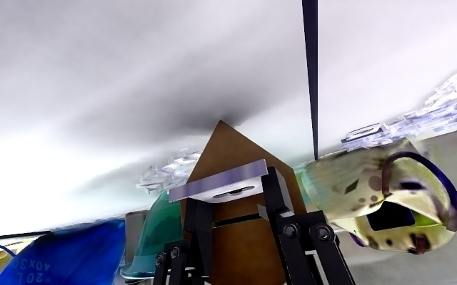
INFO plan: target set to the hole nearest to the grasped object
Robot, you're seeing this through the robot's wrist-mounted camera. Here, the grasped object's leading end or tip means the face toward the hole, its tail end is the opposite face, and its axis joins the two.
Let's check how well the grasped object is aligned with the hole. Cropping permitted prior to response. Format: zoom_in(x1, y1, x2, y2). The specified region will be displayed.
zoom_in(180, 120, 320, 260)
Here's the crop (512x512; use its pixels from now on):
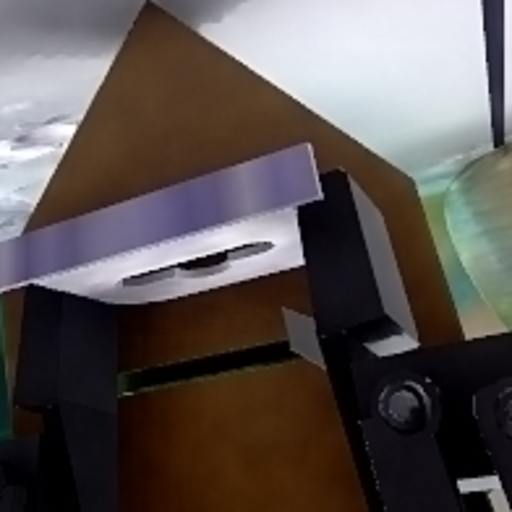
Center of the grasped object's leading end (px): (232, 278)
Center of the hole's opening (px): (220, 364)
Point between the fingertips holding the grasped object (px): (195, 262)
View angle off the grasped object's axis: 28 degrees
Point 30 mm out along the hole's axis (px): (179, 377)
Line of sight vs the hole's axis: 12 degrees
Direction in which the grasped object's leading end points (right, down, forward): [0.49, 0.40, 0.77]

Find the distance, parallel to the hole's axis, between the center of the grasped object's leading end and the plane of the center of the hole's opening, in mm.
Can't tell exactly from nearly end-on: probably 15 to 30 mm. A look from the side would settle it.
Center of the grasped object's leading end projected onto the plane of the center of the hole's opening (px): (249, 283)
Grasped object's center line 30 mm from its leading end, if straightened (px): (189, 265)

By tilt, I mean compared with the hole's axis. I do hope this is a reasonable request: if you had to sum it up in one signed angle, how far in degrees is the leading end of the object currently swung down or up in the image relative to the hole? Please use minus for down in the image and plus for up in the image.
-8°

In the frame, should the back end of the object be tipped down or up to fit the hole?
down

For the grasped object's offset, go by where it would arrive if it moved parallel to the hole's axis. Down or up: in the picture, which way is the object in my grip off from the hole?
up
